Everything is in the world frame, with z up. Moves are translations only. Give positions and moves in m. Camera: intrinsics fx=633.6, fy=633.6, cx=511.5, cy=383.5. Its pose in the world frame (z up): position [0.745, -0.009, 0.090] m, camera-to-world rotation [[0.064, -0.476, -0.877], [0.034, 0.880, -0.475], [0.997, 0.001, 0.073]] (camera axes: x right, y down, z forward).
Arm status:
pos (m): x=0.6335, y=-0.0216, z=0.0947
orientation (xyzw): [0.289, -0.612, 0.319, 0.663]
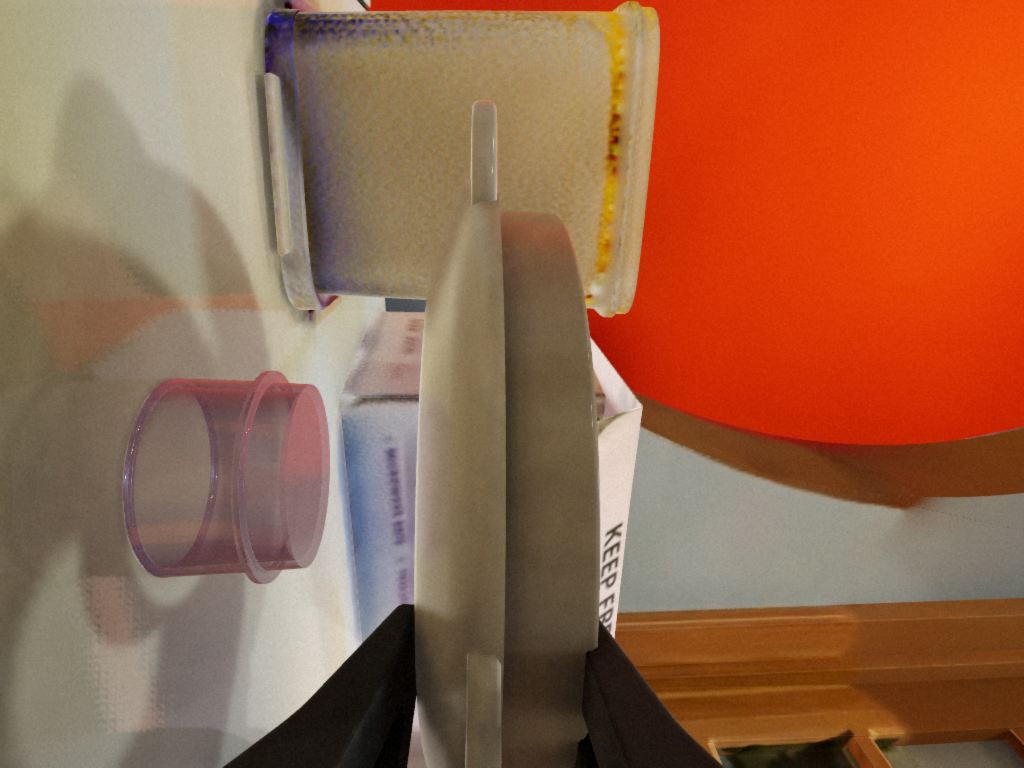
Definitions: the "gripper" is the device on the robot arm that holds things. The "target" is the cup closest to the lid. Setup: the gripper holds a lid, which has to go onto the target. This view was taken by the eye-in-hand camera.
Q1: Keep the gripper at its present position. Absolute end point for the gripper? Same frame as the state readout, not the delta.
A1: x=0.6335, y=-0.0216, z=0.0947
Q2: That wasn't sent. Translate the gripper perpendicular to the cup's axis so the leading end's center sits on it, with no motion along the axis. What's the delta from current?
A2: x=0.0047, y=-0.0025, z=0.0000
